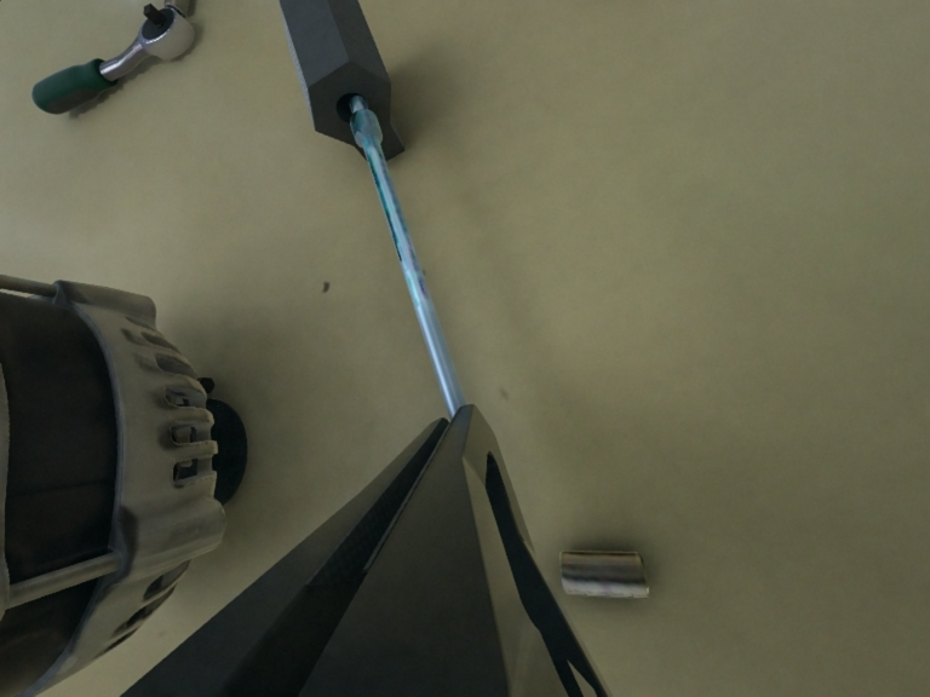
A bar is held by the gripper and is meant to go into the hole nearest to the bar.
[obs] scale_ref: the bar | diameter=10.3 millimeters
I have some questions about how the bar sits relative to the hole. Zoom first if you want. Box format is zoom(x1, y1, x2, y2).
zoom(280, 30, 450, 200)
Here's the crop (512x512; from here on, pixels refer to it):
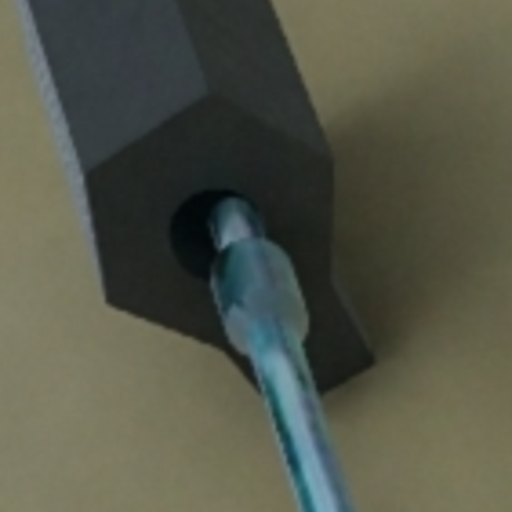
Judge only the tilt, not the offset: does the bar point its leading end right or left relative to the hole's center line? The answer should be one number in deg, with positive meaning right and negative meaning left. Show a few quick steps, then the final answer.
Leading end at [232, 216]
30 mm back along its center line: [292, 401]
If it were straight, that would be at [298, 397]
The difference has a component of 6.6 px left
At about 8.16 px/mm, that's 6.6 / 8.16 = 0.8 mm
Its tail end leans asin(0.8 / 30) = 2° that way, so its leading end points right
Final answer: 2
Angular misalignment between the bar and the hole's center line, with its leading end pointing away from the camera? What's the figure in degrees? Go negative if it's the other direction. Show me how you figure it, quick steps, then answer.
Leading end at [232, 216]
30 mm back along its center line: [292, 401]
If it were straight, that would be at [298, 397]
The difference has a component of 1.8 px farther from the camera
At about 6.6 px/mm, that's 1.8 / 6.6 = 0.3 mm
Its tail end leans asin(0.3 / 30) = 1° that way, so its leading end points closer to the camera
Final answer: -1
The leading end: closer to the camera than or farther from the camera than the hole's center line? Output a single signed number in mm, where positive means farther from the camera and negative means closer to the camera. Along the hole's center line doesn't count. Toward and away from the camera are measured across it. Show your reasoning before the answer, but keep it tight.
Leading end at [232, 216], hole at [219, 237]
Gap along the axis ≈ 1.2 mm
Pushed straight in, it lands at [230, 209]
Its miss has a component of 23.2 px closer to the camera
Scale that way ≈ 7.48 px/mm
Offset = 23.2 / 7.48 = 3.1 mm
Final answer: -3.1
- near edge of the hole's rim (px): [201, 190]
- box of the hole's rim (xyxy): [168, 189, 267, 282]
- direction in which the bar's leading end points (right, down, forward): [-0.32, -0.92, 0.24]
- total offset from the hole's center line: 4.0 mm
